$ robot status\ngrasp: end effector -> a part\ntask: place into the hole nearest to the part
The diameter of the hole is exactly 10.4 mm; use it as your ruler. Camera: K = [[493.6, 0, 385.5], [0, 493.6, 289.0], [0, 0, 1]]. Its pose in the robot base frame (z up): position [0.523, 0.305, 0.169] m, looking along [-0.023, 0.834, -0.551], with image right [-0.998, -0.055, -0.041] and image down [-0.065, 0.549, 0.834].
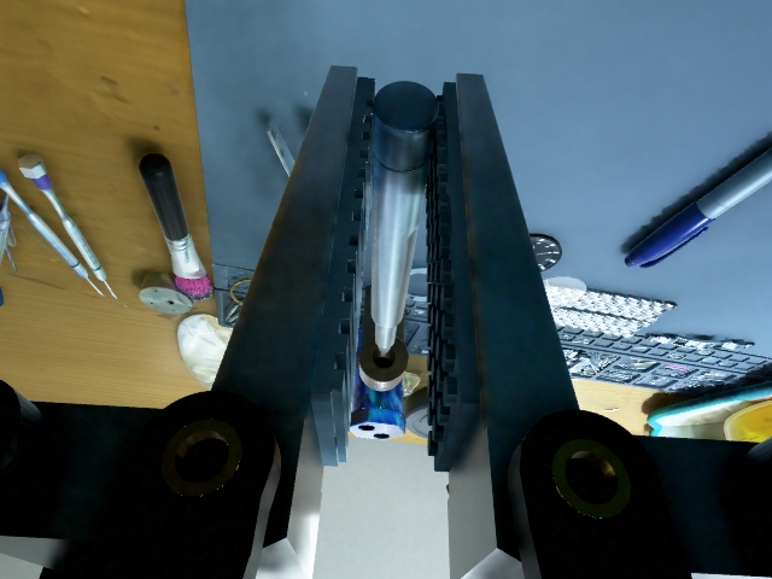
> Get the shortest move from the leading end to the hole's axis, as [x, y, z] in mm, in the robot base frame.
[-0.6, -0.4, -1.4]
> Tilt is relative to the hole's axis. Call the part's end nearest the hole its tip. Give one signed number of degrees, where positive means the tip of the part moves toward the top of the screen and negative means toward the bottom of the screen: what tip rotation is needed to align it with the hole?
4
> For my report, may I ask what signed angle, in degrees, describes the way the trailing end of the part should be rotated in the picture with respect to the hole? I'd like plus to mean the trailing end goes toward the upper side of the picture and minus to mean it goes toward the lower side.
-4°
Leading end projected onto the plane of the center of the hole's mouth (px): (382, 360)
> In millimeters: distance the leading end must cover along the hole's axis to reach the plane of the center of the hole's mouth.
Can't tell exactly when looking along the axis: about 2 to 25 mm. A side view would help.
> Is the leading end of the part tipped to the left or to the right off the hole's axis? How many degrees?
1 deg right
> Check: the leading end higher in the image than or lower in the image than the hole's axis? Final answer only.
Lower
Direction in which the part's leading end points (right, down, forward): [-0.03, 0.40, 0.91]
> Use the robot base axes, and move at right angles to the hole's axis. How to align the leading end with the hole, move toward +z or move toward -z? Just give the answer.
-z
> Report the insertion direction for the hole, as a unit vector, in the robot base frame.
[0.00, 0.97, -0.24]
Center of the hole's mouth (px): (383, 357)
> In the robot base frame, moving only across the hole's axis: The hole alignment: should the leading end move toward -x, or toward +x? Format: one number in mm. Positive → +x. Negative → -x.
-0.6
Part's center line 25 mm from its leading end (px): (385, 333)
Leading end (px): (383, 352)
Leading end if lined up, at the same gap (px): (385, 349)
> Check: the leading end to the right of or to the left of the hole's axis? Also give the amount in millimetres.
0.7 mm left
